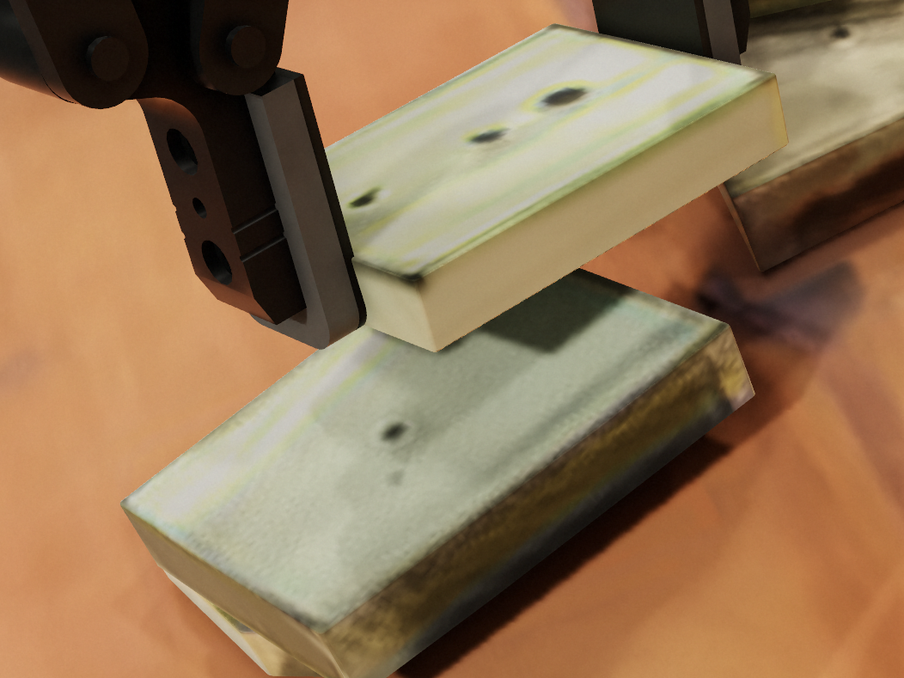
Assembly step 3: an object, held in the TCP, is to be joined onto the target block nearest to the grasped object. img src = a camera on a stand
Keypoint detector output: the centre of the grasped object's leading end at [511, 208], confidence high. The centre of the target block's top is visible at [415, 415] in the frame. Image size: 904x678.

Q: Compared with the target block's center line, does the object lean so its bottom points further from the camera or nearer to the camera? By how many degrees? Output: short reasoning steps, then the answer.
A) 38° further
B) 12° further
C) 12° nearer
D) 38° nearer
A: Bottom at [511, 208]
10 mm back along its center line: [495, 144]
If it were straight, that would be at [489, 155]
The difference has a component of 9.0 px further from the camera
At about 4.32 px/mm, that's 9.0 / 4.32 = 2.1 mm
Its top leans asin(2.1 / 10) = 12° that way, so its bottom points nearer to the camera
So: C
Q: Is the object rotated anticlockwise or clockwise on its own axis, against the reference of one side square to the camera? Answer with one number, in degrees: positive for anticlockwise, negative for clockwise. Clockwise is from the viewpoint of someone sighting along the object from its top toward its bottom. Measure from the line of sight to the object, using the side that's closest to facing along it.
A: 35
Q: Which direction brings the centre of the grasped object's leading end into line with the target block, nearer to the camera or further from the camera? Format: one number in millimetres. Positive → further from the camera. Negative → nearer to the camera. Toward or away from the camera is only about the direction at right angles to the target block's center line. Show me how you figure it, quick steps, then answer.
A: Bottom at [511, 208], target block at [415, 415]
Gap along the axis ≈ 11.1 mm
Pushed straight on, it lands at [534, 265]
Its miss has a component of 89.6 px further from the camera
Scale that way ≈ 4.62 px/mm
Offset = 89.6 / 4.62 = 19.4 mm
So: -19.4
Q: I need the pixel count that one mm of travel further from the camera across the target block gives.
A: 4.8
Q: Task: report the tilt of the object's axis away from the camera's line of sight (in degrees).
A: 65
